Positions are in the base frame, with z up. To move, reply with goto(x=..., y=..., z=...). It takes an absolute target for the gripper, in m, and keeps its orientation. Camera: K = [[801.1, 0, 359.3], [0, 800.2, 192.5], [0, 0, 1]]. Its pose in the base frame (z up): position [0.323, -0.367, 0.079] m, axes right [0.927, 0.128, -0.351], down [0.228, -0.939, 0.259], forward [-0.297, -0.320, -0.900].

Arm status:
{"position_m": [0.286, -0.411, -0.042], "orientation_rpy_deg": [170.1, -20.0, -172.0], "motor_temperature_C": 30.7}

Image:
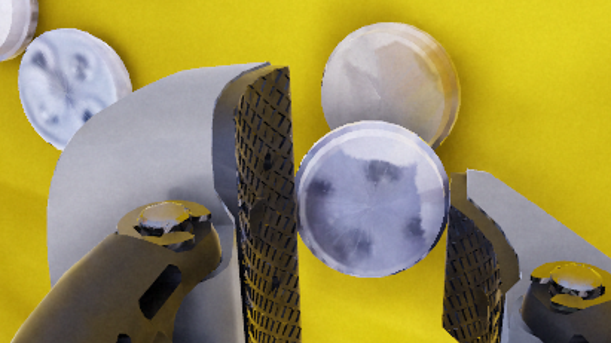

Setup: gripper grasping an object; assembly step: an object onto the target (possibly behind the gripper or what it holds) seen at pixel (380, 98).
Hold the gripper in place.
goto(x=0.286, y=-0.411, z=-0.042)
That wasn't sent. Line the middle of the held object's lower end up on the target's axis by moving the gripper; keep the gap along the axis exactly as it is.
goto(x=0.281, y=-0.397, z=-0.042)
